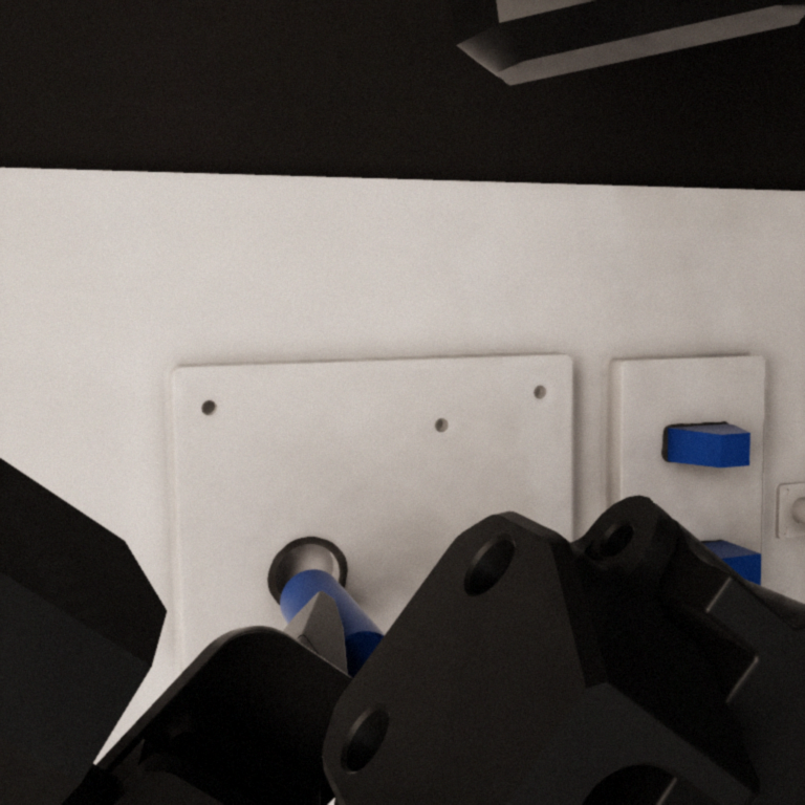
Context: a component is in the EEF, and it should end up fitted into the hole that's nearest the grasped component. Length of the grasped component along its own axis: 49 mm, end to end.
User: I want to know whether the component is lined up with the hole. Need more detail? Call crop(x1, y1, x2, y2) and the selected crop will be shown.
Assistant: crop(200, 520, 410, 730)
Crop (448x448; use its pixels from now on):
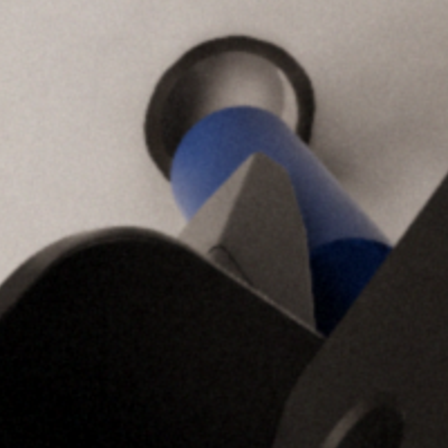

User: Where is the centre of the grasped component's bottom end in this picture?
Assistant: (236, 171)

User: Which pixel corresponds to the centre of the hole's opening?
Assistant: (230, 120)

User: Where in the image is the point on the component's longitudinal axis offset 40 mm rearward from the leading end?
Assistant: (323, 288)

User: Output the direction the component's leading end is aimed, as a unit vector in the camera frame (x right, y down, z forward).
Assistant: [-0.31, -0.09, 0.95]

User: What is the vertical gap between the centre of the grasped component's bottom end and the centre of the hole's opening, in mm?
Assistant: 6.7 mm

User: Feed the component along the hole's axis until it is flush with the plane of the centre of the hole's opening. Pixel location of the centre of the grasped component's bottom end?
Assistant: (224, 155)

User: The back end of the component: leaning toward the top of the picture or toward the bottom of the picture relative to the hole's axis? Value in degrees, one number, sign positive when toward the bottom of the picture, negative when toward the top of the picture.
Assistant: 0

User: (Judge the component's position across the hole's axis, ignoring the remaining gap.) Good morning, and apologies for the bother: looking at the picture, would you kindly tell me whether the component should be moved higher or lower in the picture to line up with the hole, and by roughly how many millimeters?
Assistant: Higher, by 4.2 mm

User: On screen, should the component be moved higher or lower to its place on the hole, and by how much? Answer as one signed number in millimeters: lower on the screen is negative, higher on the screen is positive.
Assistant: +4.2 mm
